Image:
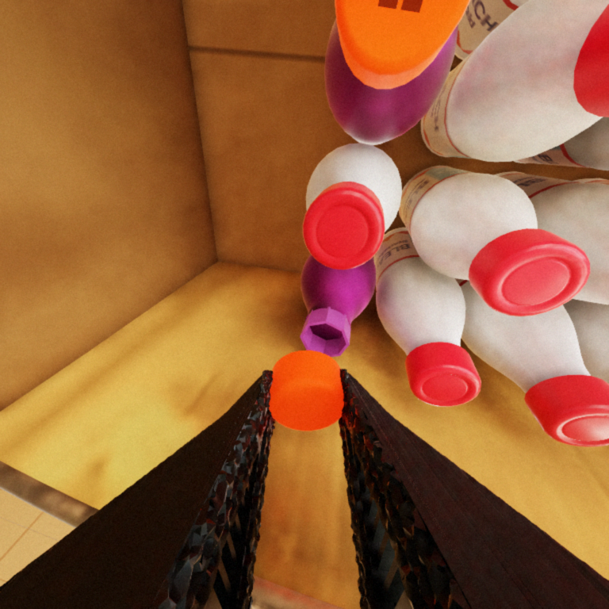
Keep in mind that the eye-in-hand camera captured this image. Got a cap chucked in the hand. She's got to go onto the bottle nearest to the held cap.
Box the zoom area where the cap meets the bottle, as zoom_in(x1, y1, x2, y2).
zoom_in(220, 300, 390, 470)
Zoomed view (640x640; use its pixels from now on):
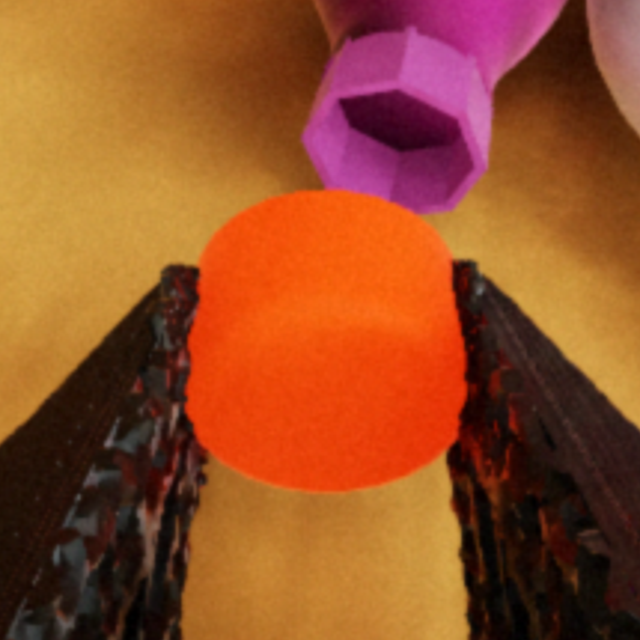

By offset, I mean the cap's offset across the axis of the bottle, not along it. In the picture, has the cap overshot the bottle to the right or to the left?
It has overshot to the left.

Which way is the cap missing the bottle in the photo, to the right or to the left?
It's missing it to the left.

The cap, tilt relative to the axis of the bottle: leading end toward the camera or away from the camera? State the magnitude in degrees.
Away, 7°

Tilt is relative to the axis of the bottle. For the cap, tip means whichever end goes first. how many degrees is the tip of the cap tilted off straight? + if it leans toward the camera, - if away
-7°

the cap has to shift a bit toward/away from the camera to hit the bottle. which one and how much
toward, 2.2 mm

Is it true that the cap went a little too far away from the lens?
Yes

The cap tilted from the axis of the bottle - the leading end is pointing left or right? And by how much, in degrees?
Left, 12°

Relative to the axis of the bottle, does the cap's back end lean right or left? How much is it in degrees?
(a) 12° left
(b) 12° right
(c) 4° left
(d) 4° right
b
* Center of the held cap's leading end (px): (326, 291)
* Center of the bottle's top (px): (392, 153)
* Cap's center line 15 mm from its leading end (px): (326, 408)
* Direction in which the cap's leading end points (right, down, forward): [0.00, -0.49, 0.87]
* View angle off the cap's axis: 47°

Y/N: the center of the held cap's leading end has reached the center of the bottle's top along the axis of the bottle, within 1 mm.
No
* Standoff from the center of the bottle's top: 22.5 mm
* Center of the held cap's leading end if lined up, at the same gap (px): (361, 288)
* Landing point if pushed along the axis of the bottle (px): (361, 157)
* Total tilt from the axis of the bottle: 13°
